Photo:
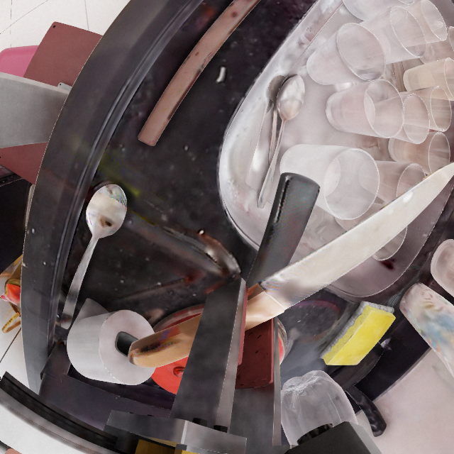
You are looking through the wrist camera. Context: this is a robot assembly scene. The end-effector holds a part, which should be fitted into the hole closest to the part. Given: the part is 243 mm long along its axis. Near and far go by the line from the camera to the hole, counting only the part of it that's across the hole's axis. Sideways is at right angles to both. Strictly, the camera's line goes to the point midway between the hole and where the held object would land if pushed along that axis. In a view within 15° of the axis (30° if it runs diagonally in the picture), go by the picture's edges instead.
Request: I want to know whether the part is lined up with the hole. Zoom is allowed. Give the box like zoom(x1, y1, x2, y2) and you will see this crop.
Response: zoom(80, 270, 210, 400)
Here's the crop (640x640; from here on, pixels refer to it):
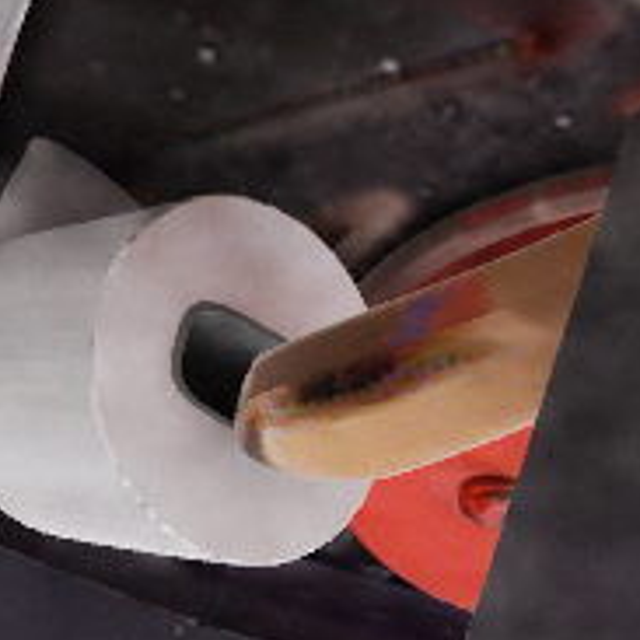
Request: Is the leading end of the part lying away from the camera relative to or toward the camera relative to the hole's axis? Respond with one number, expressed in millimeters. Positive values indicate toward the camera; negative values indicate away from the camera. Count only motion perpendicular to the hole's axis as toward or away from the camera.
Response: 4
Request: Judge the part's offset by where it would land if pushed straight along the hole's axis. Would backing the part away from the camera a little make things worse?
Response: No
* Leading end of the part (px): (276, 434)
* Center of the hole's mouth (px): (253, 379)
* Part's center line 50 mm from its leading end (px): (506, 342)
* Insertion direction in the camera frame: [-0.86, 0.36, 0.35]
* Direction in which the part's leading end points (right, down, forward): [-0.79, 0.55, 0.27]
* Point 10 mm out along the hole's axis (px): (293, 376)
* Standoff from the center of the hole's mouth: 9 mm
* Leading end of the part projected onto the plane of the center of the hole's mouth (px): (240, 434)
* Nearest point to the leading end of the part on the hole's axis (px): (290, 377)
